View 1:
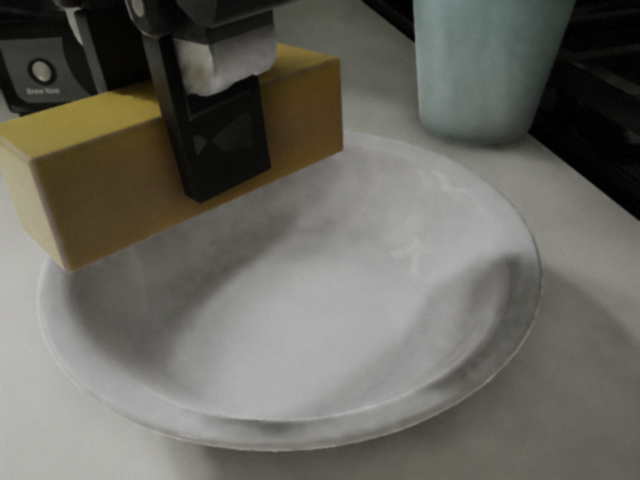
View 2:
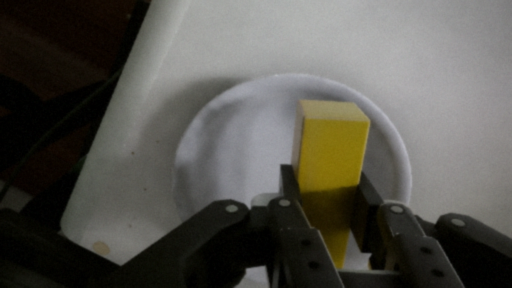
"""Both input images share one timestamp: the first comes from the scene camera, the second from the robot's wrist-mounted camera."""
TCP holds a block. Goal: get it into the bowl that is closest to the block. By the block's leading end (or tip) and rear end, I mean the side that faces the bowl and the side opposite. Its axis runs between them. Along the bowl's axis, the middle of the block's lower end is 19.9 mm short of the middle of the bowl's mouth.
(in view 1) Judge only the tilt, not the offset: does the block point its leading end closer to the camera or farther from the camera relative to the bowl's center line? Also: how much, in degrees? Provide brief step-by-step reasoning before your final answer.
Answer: If it were straight, the block would be seen about 59° from end-on
It's seen about 64° from end-on
Its rear end leans 64 - 59 = 5° farther from the camera, so its leading end points closer to the camera
=> 5 degrees closer

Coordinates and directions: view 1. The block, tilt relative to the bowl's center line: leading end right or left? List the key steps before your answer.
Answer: Leading end at (197, 188)
10 mm back along its center line: (191, 152)
If it were straight, that would be at (192, 154)
The difference has a component of 1.3 px left
At about 4.05 px/mm, that's 1.3 / 4.05 = 0.3 mm
Its rear end leans asin(0.3 / 10) = 2° that way, so its leading end points right
=> right

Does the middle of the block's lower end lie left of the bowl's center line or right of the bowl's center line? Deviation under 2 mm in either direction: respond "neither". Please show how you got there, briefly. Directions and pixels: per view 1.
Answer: Leading end at (197, 188), bowl at (289, 237)
Gap along the axis ≈ 19.9 mm
Pushed straight in, it lands at (207, 249)
Its miss has a component of 82.7 px left
Scale that way ≈ 3.56 px/mm
Offset = 82.7 / 3.56 = 23.2 mm
=> left
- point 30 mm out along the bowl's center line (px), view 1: (283, 143)
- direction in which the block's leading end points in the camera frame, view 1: [0.06, 0.84, 0.54]
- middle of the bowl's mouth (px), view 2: (288, 193)
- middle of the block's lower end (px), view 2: (315, 179)
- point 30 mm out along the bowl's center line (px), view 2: (288, 222)
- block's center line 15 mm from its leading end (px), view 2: (320, 194)
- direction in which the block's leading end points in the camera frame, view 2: [0.01, -0.37, 0.93]
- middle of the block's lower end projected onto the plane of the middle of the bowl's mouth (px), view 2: (312, 163)

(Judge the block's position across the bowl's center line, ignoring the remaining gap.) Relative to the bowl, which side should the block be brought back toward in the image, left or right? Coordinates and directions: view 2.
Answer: Left

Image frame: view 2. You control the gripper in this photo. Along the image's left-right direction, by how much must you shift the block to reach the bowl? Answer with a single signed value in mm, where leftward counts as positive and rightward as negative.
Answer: +14.9 mm

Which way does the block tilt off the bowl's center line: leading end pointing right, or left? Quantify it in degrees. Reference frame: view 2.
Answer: 4 degrees left

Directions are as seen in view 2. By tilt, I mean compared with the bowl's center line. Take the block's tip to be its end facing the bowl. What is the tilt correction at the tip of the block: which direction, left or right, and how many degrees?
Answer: Right, 4°

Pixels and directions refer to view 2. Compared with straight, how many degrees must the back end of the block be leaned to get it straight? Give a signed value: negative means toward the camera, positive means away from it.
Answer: -2°

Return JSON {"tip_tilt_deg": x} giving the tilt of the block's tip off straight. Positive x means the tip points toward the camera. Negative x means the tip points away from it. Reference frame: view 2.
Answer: {"tip_tilt_deg": 2}
